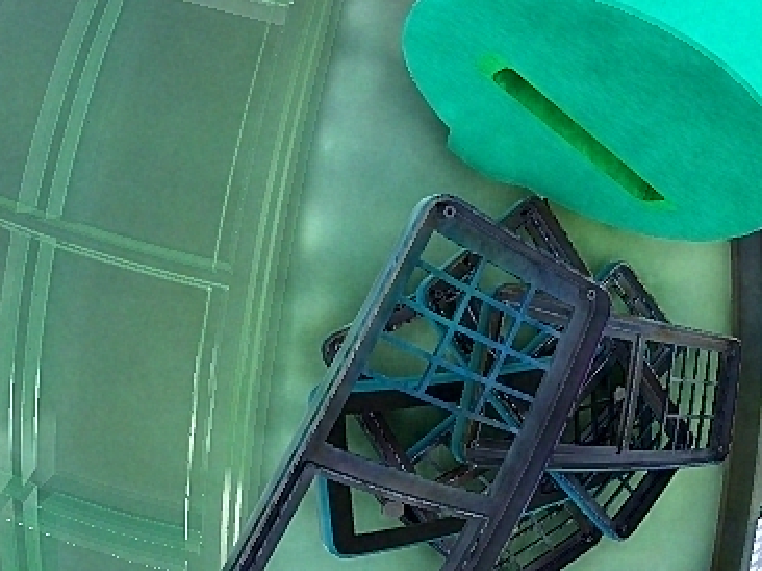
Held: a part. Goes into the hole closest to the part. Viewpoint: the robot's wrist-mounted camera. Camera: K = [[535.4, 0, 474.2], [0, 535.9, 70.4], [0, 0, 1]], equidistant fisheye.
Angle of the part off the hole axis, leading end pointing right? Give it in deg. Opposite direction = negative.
-5

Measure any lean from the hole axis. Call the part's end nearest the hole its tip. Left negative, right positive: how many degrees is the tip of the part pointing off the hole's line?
-5°

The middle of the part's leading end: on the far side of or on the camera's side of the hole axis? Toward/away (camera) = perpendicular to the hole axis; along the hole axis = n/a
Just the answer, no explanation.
camera's side

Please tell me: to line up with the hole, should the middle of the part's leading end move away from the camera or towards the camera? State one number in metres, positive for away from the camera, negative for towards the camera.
0.0052

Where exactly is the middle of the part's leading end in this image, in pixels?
x=529, y=245

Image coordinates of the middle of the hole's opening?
x=583, y=141

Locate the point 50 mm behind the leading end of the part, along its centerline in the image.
x=434, y=449

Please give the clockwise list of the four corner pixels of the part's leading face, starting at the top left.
x=430, y=190, x=446, y=187, x=615, y=289, x=595, y=288

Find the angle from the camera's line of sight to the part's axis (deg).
76°

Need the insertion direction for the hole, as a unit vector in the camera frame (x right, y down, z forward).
[0.48, -0.75, 0.45]

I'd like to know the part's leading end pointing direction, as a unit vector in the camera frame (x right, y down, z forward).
[0.41, -0.77, 0.48]

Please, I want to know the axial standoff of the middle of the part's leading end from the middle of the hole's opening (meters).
0.0314 m

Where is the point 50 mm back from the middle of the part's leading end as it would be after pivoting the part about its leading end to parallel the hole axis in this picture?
x=417, y=440

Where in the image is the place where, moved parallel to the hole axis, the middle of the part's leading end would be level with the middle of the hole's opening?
x=586, y=133

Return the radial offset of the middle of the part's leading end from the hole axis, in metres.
0.0052 m

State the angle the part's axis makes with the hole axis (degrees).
5°
